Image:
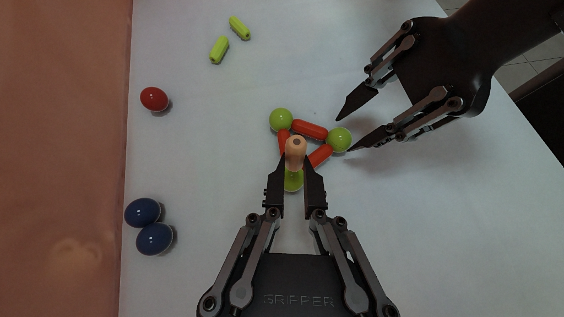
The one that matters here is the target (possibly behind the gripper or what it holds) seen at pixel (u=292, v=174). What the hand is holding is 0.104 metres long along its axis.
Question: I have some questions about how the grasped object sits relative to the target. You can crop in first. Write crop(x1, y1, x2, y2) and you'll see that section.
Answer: crop(230, 140, 330, 240)
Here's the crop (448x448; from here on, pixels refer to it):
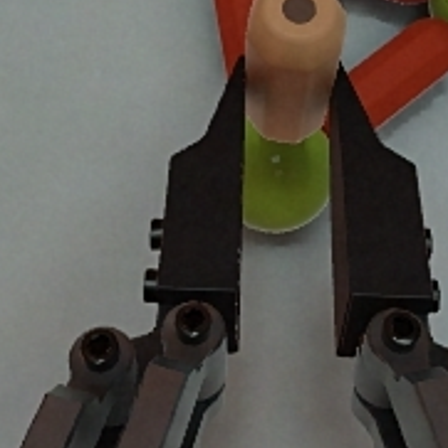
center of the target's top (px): (278, 154)
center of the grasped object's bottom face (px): (279, 152)
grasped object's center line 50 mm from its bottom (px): (290, 72)
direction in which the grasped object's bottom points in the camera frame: [0.01, 0.40, 0.92]
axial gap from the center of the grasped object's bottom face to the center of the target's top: 2.1 mm
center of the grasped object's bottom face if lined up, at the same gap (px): (278, 152)
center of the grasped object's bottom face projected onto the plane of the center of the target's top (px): (279, 154)
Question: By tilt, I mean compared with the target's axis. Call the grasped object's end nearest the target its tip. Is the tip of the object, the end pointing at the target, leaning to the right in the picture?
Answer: Yes
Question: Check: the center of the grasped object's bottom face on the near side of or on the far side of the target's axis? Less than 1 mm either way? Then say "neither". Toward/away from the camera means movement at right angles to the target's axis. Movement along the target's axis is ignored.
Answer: neither
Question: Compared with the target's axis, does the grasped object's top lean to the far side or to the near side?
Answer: far side
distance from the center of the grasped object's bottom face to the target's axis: 0.3 mm
